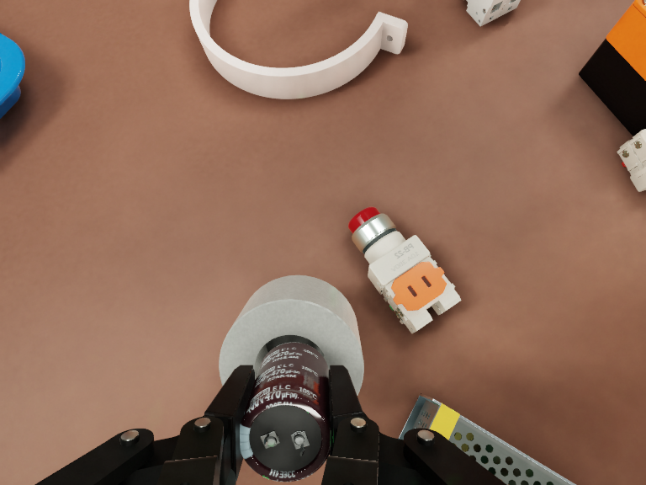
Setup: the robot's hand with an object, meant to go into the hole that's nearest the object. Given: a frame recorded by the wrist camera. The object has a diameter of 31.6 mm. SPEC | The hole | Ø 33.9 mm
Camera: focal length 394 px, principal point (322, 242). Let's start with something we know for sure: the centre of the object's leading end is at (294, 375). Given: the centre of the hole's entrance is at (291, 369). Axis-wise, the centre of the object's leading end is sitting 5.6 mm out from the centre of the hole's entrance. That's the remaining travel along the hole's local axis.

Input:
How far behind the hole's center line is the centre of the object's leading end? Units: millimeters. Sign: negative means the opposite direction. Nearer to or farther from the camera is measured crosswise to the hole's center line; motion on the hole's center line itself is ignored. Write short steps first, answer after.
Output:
Leading end at (294, 375), hole at (291, 369)
Gap along the axis ≈ 5.6 mm
Pushed straight in, it lands at (295, 368)
Its miss has a component of 1.4 px toward the viewer
Scale that way ≈ 2.0 px/mm
Offset = 1.4 / 2.0 = 0.7 mm
Final answer: -0.7

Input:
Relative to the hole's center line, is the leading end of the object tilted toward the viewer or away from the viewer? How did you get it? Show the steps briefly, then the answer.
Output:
Leading end at (294, 375)
50 mm back along its center line: (284, 447)
If it were straight, that would be at (280, 454)
The difference has a component of 7.6 px toward the viewer
At about 2.75 px/mm, that's 7.6 / 2.75 = 2.8 mm
Its rear end leans asin(2.8 / 50) = 3° that way, so its leading end points away from the viewer
Final answer: away

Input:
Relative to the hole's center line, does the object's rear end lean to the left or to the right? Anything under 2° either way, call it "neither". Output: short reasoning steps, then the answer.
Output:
Leading end at (294, 375)
50 mm back along its center line: (284, 447)
If it were straight, that would be at (280, 454)
The difference has a component of 2.7 px to the right
At about 3.1 px/mm, that's 2.7 / 3.1 = 0.9 mm
Its rear end leans asin(0.9 / 50) = 1° that way, so its leading end points to the left
Final answer: neither

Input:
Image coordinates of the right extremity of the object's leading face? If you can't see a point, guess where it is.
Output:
(328, 381)

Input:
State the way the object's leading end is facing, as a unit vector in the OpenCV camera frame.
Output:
[-0.01, -0.13, 0.99]

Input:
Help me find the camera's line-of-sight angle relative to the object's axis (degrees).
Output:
26

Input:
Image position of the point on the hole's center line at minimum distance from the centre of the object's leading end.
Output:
(289, 375)
